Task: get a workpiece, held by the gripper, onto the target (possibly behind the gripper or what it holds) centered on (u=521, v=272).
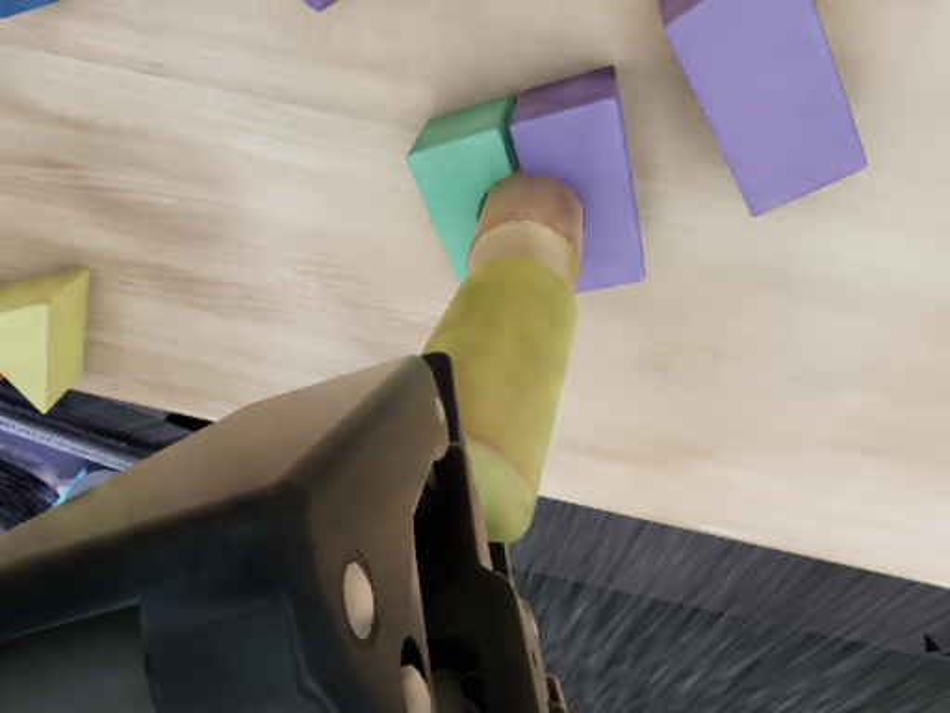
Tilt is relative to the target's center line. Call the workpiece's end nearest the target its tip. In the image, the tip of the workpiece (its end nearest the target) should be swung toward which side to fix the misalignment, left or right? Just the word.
left

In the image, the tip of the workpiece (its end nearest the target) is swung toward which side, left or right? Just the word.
right

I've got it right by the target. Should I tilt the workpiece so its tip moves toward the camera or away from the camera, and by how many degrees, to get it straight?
Tip toward the camera, 4°

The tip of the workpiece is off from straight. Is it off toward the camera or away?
away

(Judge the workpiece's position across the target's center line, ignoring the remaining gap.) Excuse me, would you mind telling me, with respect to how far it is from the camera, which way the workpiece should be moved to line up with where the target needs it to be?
Farther from the camera
